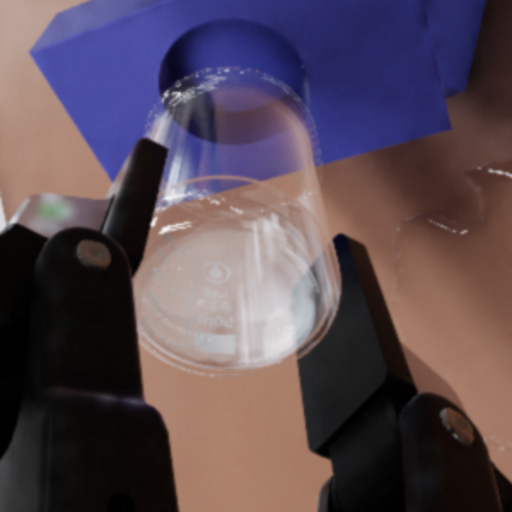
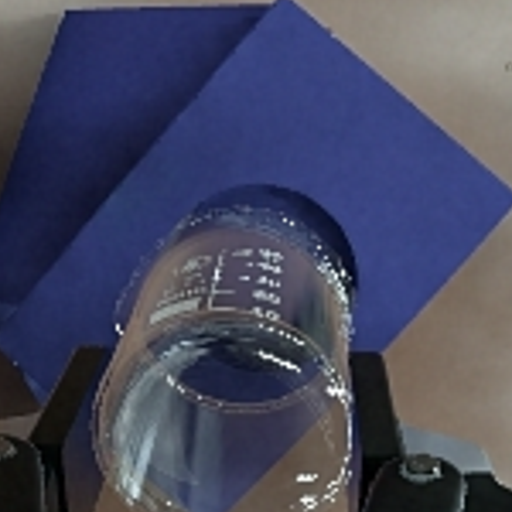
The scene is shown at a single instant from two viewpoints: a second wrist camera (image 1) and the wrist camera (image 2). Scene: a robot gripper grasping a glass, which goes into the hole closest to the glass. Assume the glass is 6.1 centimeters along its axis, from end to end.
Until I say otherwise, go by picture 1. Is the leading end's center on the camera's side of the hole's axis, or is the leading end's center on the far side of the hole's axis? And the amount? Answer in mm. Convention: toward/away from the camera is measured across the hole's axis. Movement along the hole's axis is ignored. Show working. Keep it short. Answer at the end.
Picture 1: leading end at (235, 149), hole at (236, 89)
Picture 2: leading end at (234, 310), hole at (251, 278)
Let g be the gap along the axis, d the offset away from picture 1's camera, and s the offset to the right in picture 1
s ≈ -0.2 mm
In picture 1 it looks 17.2 mm out along the axis: 0.52 g + 0.86 d = 17.2
In picture 2 it looks 8.0 mm out along the axis: 0.24 g - 0.52 d + 0.82 s = 8.0
Solving: g = 33.5 mm, d = -0.2 mm
So: camera's side, 0.2 mm

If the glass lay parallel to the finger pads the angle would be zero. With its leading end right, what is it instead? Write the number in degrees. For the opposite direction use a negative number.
0

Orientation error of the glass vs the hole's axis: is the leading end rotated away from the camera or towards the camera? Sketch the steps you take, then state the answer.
If it were straight, the glass would be seen about 37° from end-on
It's seen about 29° from end-on
Its rear end leans 37 - 29 = 8° towards the camera, so its leading end points away from the camera
So: away
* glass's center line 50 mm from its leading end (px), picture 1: (233, 270)
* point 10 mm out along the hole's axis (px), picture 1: (236, 105)
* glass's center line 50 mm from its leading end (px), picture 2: (214, 419)
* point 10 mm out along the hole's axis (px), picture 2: (246, 287)
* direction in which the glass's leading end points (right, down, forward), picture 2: [-0.01, -0.12, 0.99]
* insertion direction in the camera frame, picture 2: [0.06, 0.02, 1.00]
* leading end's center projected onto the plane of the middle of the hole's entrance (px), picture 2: (252, 279)
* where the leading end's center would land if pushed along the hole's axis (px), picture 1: (235, 89)

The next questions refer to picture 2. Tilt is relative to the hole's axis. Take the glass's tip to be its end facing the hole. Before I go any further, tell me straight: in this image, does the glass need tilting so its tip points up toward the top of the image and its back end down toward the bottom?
No

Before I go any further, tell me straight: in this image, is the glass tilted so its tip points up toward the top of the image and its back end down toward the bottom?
Yes
